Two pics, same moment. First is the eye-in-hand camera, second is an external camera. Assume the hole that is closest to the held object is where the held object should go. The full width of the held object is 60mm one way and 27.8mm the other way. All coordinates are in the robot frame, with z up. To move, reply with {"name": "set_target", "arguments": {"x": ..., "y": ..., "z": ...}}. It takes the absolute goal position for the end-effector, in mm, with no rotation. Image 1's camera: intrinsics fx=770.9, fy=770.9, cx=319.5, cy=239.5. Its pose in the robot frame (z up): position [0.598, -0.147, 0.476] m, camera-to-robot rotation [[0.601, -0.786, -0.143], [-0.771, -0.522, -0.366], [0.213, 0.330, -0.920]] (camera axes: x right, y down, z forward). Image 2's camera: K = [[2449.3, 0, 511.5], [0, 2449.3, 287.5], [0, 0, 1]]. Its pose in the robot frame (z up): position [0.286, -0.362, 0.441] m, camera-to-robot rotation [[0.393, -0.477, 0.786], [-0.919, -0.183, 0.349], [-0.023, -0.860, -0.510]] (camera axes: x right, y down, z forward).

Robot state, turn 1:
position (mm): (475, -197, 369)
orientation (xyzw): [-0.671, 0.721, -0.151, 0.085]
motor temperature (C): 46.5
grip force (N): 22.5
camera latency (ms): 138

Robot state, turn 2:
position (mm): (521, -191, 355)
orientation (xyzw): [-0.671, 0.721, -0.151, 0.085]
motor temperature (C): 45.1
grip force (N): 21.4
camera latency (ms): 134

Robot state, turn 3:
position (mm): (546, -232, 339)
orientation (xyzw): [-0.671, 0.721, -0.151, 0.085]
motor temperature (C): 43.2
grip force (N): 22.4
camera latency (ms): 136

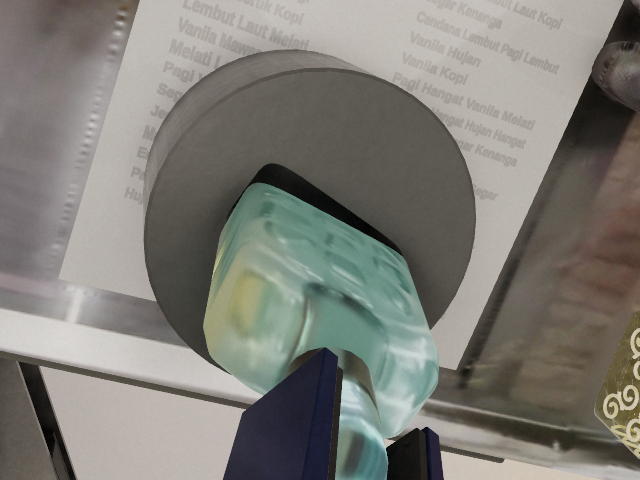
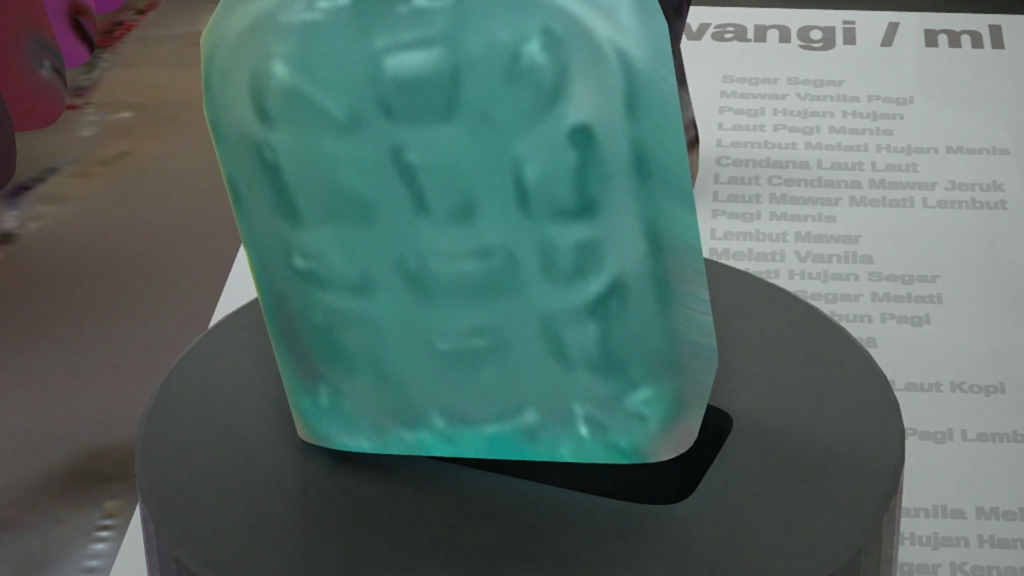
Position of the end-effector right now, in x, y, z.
(546, -232, 339)

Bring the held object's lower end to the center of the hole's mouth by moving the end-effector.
{"name": "set_target", "arguments": {"x": 549, "y": -232, "z": 334}}

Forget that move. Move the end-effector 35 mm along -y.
{"name": "set_target", "arguments": {"x": 546, "y": -267, "z": 339}}

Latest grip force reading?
22.4 N
